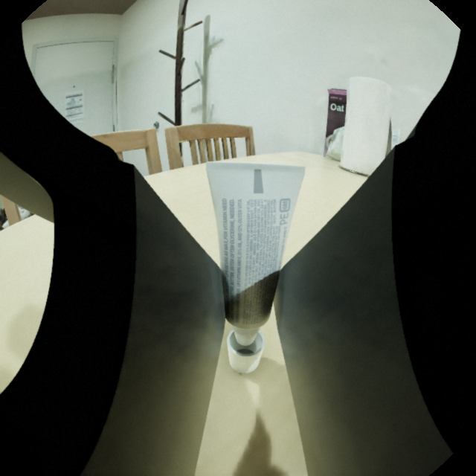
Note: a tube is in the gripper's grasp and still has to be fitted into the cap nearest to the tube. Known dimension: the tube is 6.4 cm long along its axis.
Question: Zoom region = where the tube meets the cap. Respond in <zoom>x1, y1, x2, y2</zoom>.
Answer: <zoom>180, 270, 300, 390</zoom>
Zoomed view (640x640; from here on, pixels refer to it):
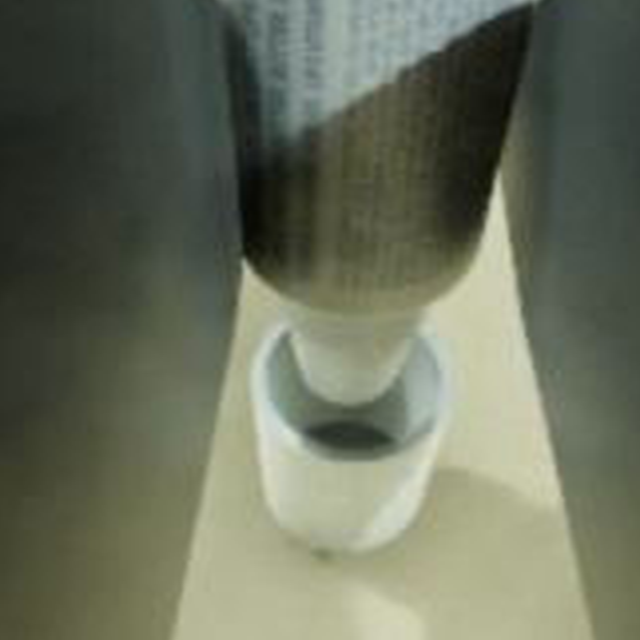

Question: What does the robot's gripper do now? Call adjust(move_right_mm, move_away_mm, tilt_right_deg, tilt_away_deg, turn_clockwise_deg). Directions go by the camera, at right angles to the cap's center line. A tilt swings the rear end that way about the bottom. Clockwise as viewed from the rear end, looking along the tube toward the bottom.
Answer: adjust(0.4, 0.2, 0, -4, 0)

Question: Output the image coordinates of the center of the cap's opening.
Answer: [353, 375]

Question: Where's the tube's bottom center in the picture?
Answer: [347, 371]

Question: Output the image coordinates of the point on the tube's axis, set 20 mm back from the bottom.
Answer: [365, 180]

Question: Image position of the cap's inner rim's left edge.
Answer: [266, 367]

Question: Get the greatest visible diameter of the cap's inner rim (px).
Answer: 174

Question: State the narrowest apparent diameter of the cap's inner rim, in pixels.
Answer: 140

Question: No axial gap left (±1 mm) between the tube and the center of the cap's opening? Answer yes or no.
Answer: yes

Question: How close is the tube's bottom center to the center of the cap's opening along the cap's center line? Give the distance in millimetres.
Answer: 0.9 mm

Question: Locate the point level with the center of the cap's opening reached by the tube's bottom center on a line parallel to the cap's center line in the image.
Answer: [347, 377]
